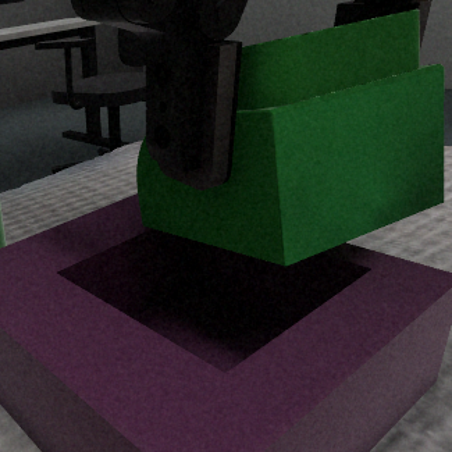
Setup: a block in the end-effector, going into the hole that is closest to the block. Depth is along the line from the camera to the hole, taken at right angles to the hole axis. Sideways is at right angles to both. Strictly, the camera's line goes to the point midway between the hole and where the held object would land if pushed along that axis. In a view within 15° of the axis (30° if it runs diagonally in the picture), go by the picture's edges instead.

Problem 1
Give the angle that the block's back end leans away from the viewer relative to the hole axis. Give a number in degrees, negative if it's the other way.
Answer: 6

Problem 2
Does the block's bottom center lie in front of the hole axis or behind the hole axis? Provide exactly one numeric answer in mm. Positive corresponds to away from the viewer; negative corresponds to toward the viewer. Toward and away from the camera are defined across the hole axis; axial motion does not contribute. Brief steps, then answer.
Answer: Bottom at (276, 215), hole at (202, 270)
Gap along the axis ≈ 5.8 mm
Pushed straight in, it lands at (274, 231)
Its miss has a component of 44.3 px away from the viewer
Scale that way ≈ 1.5 px/mm
Offset = 44.3 / 1.5 = 29.5 mm
So: 29.5

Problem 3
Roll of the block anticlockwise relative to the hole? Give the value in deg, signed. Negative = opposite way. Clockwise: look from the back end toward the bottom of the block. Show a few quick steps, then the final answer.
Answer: Across its bottom, its midline runs from (209, 203) to (370, 232)
Matched to the hole, that would run from (199, 207) to (381, 226)
So it's rolled about 10° clockwise
So: -10

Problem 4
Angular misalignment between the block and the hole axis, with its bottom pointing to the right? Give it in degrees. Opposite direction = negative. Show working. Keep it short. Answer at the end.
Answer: Bottom at (276, 215)
50 mm back along its center line: (262, 54)
If it were straight, that would be at (290, 52)
The difference has a component of 26.9 px to the left
At about 3.97 px/mm, that's 26.9 / 3.97 = 6.8 mm
Its back end leans asin(6.8 / 50) = 8° that way, so its bottom points to the right
So: 8
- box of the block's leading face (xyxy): [142, 183, 445, 266]
